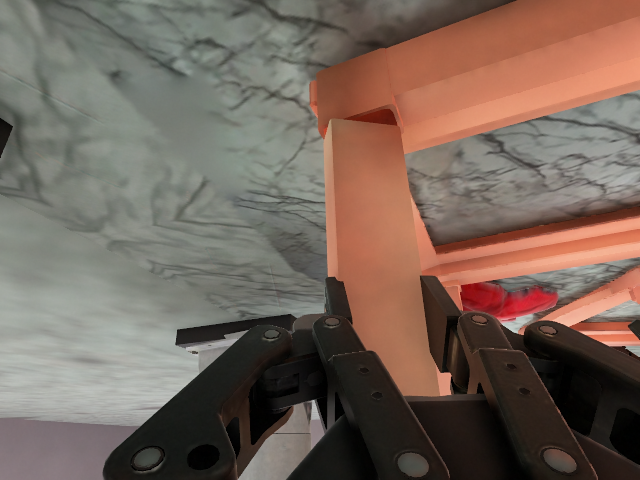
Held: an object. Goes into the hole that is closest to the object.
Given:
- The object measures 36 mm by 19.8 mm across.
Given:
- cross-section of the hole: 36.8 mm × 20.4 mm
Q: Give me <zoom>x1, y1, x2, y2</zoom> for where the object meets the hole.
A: <zoom>220, 0, 590, 370</zoom>
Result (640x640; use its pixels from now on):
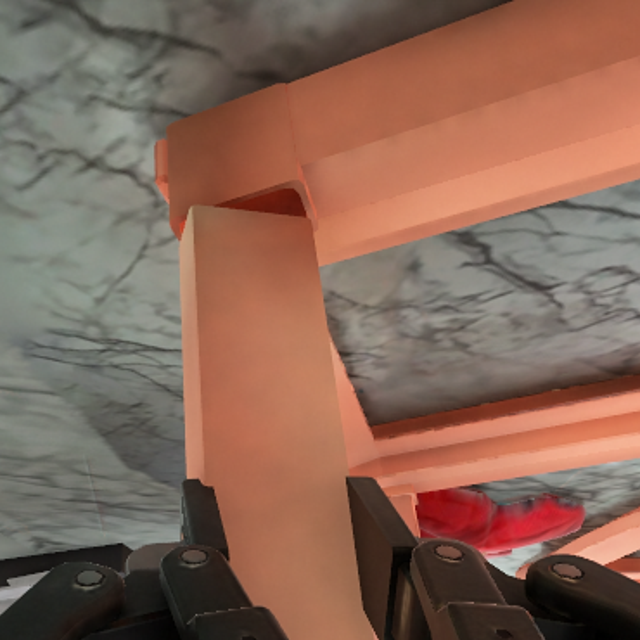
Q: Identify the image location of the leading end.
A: (243, 235)
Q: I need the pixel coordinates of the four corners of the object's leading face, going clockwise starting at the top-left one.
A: (190, 204), (313, 218), (291, 263), (177, 251)
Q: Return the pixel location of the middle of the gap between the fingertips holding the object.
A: (274, 513)
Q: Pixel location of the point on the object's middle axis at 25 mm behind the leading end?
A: (250, 303)
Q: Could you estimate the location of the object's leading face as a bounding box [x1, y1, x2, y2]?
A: [177, 204, 313, 263]
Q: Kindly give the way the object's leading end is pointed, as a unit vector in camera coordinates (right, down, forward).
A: [-0.02, -0.88, 0.47]
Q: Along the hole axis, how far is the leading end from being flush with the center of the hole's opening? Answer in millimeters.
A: 4.0 mm
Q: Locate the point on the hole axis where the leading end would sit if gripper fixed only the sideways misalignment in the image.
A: (245, 236)
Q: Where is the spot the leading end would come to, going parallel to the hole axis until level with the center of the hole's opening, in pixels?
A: (242, 224)
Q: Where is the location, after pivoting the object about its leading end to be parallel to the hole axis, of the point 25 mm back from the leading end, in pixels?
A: (250, 304)
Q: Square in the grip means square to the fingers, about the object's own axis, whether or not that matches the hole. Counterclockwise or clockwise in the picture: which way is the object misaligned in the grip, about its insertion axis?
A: clockwise
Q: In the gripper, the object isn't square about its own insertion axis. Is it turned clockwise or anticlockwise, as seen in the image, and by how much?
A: clockwise, 8°
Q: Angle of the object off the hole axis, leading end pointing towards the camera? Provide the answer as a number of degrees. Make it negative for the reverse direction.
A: -1
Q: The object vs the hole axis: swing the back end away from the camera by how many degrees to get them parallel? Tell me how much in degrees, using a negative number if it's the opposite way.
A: 1
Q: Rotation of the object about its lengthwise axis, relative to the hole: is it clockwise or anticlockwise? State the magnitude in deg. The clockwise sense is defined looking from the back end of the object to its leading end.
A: 33° clockwise
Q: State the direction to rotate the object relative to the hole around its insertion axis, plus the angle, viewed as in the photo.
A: counterclockwise, 33°
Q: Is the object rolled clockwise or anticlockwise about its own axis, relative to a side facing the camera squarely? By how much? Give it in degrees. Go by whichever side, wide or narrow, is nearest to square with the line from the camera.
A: 19° clockwise
